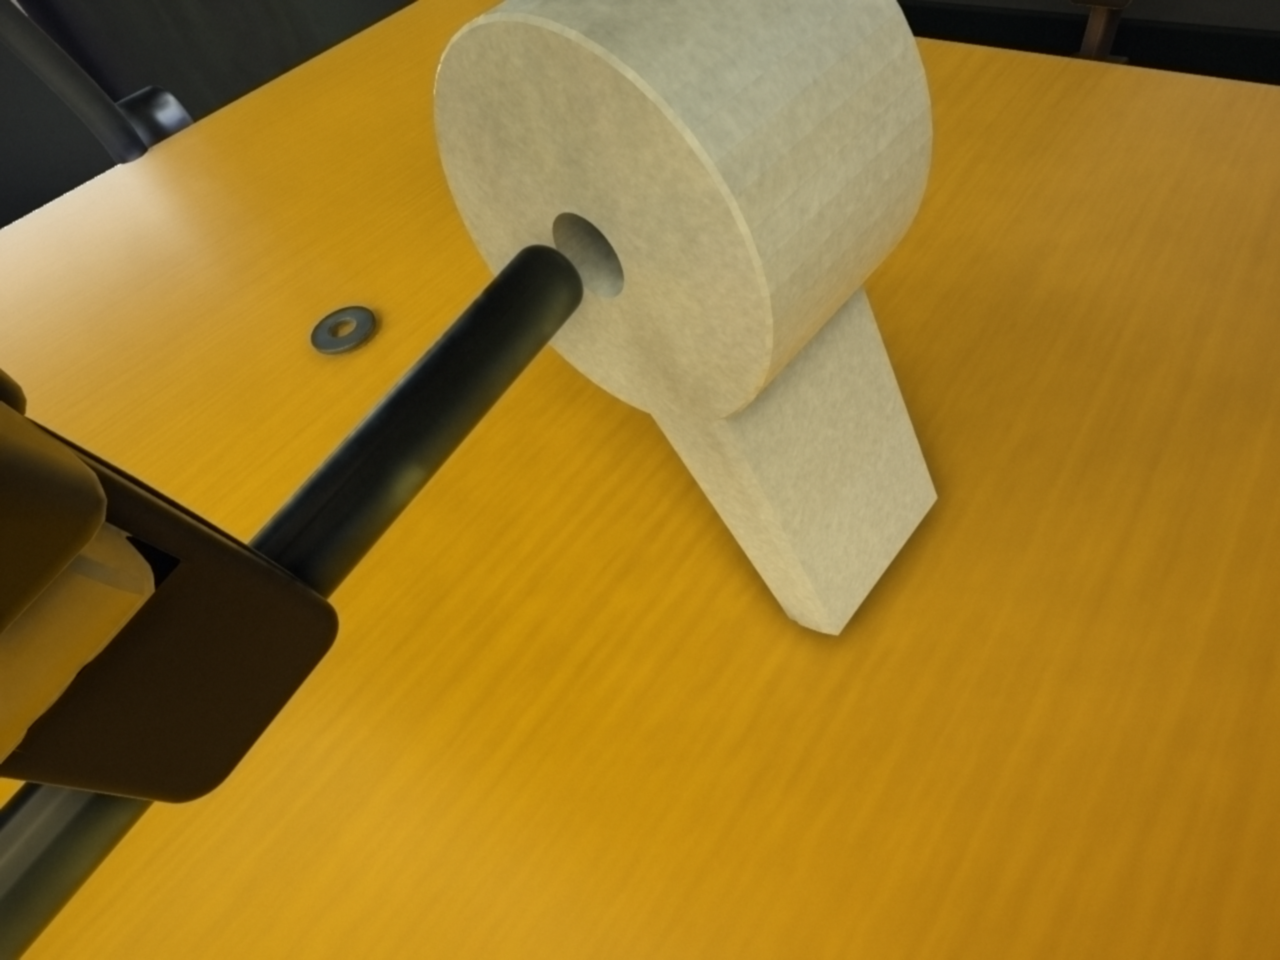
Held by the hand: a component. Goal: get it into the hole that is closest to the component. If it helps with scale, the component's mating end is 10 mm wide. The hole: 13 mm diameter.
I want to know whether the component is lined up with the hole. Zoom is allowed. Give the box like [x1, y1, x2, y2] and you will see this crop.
[340, 60, 680, 400]
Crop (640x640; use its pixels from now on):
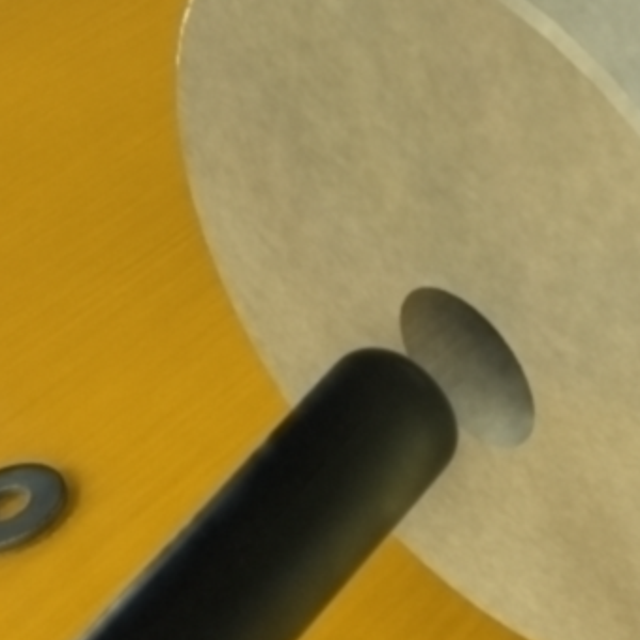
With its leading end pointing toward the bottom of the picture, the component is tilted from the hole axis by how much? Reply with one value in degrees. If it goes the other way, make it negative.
-7.8
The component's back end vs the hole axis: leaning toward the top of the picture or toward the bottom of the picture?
Down
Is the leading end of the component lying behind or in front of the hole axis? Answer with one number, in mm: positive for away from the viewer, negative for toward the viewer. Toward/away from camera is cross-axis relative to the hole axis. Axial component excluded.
-2.6
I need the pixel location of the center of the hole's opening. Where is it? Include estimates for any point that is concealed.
(466, 370)
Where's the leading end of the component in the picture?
(417, 388)
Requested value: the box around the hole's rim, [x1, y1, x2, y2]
[399, 287, 534, 448]
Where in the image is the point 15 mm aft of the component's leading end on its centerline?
(279, 542)
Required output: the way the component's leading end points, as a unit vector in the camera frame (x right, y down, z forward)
[0.56, -0.76, 0.33]
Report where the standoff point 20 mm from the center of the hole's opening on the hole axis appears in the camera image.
(263, 537)
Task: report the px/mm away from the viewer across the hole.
7.1
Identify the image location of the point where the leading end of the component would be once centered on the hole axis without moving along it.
(413, 413)
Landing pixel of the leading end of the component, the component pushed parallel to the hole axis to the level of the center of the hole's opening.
(470, 344)
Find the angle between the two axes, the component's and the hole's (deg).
7.8
